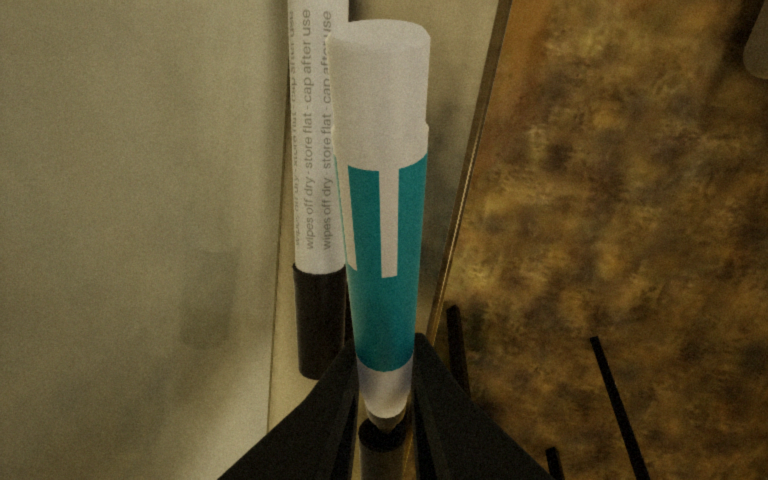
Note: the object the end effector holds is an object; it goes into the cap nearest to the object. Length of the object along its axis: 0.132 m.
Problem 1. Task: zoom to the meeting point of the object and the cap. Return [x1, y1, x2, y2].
[300, 340, 440, 480]
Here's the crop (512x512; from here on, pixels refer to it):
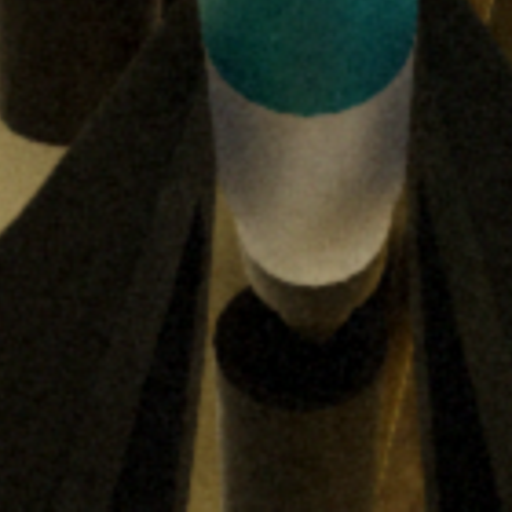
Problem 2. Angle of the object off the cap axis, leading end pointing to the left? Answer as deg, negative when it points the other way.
-1
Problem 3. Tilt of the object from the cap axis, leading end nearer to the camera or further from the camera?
further
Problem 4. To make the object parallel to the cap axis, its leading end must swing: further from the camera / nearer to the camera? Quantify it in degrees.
nearer, 24 deg
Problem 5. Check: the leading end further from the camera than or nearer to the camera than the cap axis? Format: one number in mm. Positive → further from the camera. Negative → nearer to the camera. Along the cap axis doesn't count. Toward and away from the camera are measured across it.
-0.5
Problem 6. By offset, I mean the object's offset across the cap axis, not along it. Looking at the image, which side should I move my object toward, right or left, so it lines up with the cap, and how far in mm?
Left, 1.5 mm
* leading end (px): (315, 332)
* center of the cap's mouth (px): (300, 337)
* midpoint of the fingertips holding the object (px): (312, 42)
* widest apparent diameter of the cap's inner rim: 141 px
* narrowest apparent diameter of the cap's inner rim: 112 px
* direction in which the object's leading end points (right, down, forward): [0.01, 0.74, 0.67]
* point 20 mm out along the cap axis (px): (301, 174)
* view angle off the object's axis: 21 deg
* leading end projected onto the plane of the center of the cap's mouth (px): (315, 342)
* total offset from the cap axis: 1.6 mm
